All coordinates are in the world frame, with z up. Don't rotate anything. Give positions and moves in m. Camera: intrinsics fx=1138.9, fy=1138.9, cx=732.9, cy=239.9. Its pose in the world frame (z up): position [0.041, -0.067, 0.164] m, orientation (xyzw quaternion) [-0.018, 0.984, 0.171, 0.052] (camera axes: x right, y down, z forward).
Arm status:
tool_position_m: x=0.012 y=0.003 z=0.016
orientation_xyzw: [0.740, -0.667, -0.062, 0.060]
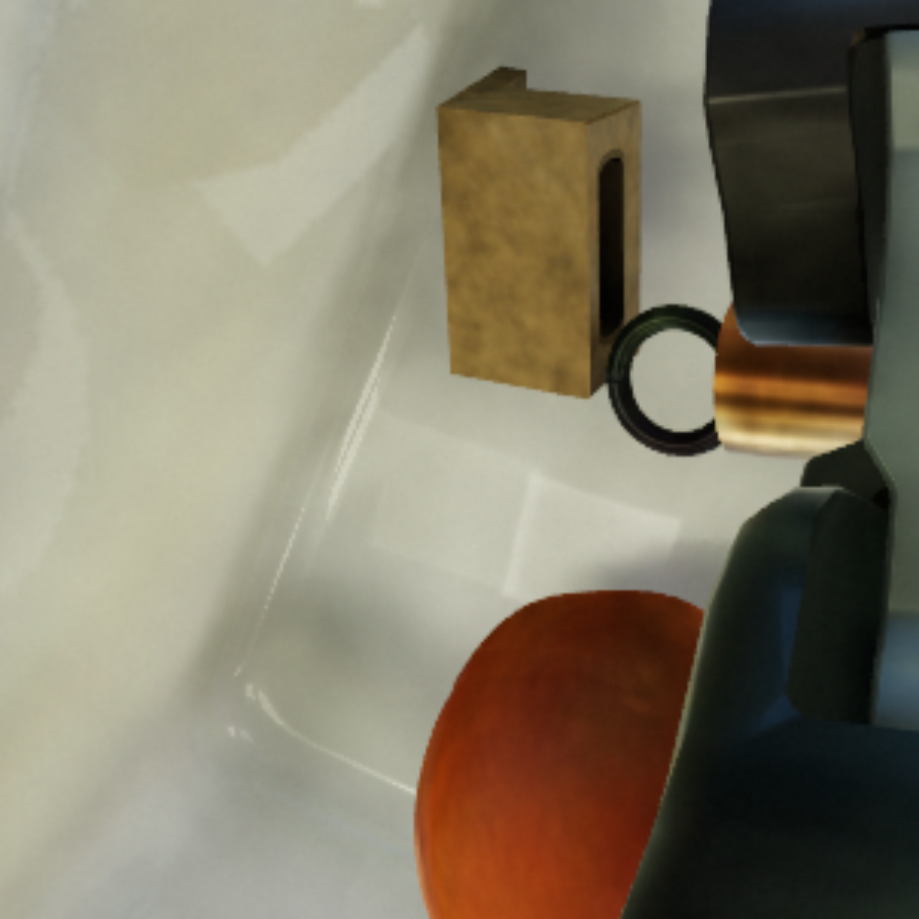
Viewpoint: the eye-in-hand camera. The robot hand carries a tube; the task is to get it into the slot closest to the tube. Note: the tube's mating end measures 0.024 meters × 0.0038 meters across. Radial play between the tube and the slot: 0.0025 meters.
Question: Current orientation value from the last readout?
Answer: [0.740, -0.667, -0.062, 0.060]

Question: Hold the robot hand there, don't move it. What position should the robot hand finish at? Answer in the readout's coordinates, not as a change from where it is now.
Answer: x=0.012 y=0.003 z=0.016
